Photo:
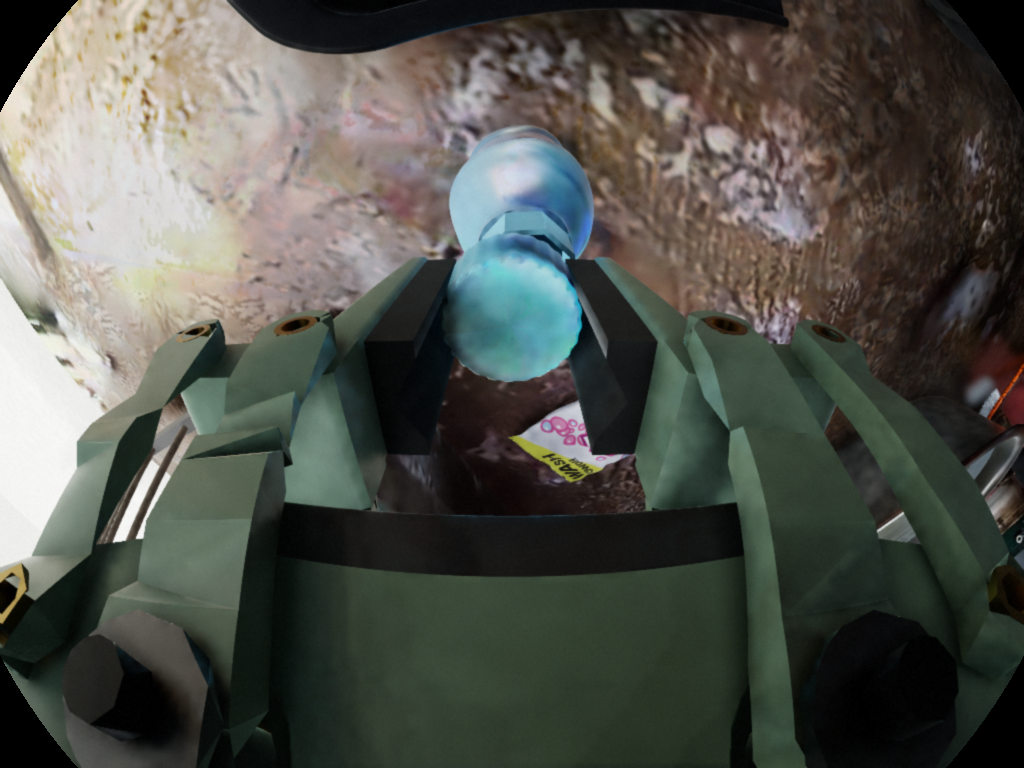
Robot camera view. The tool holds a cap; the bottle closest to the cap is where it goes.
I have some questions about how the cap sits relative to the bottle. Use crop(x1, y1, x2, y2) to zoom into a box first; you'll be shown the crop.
crop(350, 140, 590, 380)
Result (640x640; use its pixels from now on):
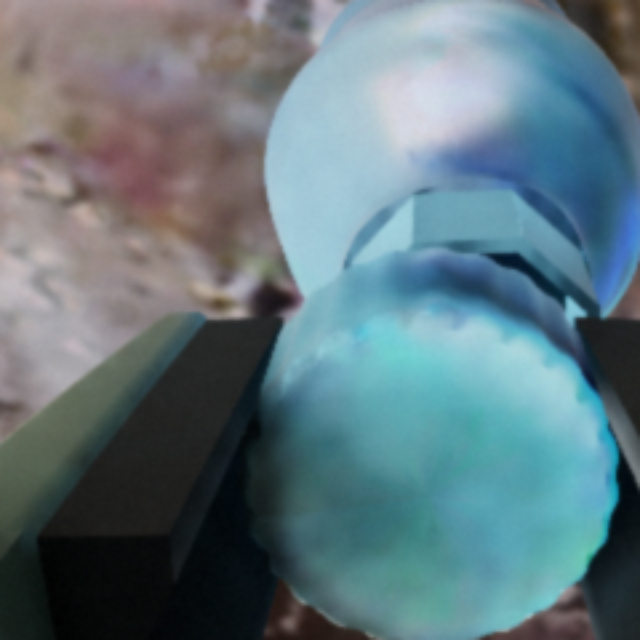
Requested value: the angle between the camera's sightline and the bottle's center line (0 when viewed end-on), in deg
26
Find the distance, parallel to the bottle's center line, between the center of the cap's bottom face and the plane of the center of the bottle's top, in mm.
3.5 mm
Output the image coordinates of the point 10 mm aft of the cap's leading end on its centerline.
[430, 447]
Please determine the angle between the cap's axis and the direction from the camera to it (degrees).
23
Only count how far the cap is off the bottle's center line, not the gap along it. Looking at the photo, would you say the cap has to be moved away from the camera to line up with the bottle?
No
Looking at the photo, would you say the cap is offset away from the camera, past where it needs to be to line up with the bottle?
Yes
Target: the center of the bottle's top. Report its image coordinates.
[473, 358]
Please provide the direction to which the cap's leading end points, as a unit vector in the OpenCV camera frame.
[0.00, -0.59, 0.81]
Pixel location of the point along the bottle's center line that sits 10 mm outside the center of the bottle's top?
[478, 406]
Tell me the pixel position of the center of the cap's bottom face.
[430, 403]
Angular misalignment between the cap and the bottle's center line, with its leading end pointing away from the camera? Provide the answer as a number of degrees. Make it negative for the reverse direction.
5
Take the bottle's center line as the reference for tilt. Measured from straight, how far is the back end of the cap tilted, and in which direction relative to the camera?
5°, toward the camera
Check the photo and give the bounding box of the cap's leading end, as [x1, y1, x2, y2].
[265, 243, 594, 545]
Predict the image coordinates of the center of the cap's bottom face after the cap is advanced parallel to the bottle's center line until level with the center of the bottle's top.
[429, 386]
